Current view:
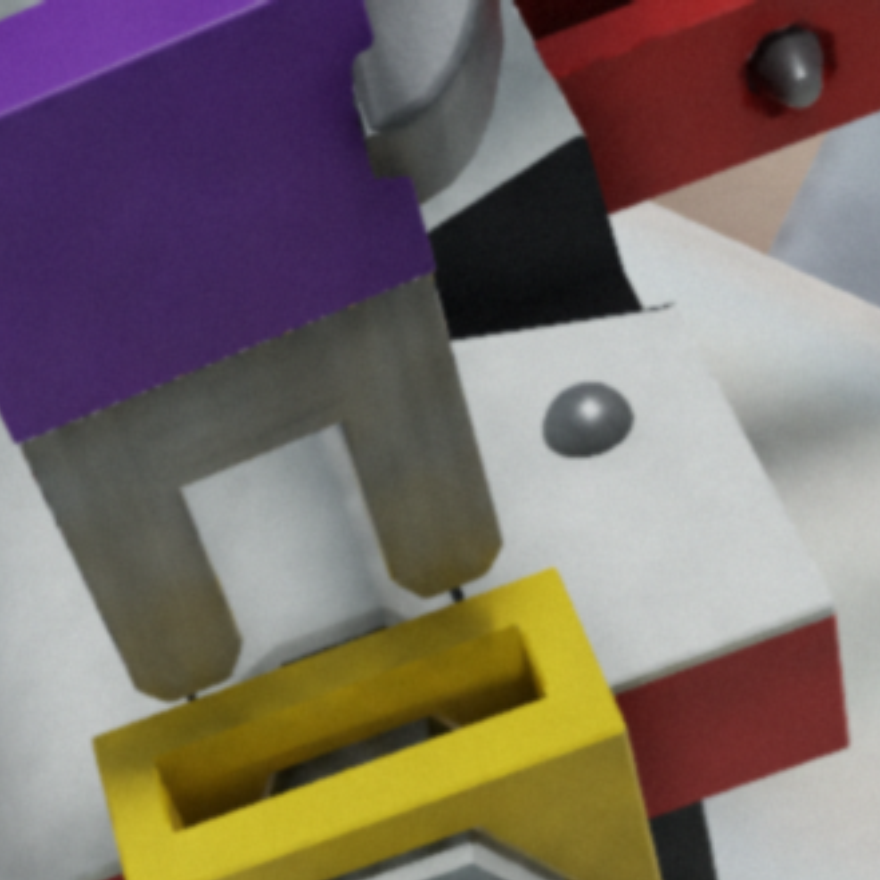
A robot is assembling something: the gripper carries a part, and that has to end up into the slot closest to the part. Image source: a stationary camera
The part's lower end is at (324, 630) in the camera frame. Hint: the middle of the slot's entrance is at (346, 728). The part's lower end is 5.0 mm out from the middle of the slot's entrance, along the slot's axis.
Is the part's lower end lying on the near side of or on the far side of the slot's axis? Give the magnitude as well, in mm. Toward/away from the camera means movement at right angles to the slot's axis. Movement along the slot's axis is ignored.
far side, 3.7 mm
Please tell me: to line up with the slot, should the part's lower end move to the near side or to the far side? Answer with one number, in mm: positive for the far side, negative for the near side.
-3.7
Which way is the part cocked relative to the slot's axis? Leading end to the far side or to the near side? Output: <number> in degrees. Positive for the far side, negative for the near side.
-1
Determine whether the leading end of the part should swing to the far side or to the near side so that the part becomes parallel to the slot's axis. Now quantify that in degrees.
far side, 1 degree
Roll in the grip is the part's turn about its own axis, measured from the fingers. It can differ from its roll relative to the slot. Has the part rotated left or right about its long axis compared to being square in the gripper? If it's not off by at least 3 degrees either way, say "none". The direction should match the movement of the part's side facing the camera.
right
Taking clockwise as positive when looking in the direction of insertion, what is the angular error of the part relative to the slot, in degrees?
-2°
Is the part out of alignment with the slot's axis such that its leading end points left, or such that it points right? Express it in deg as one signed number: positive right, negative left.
0
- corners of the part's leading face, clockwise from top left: (151, 684), (487, 548), (500, 575), (161, 713)
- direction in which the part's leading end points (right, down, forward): [0.28, 0.55, 0.79]
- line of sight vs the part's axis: 46 degrees
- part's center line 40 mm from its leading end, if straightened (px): (117, 76)
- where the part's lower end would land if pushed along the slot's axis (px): (343, 683)
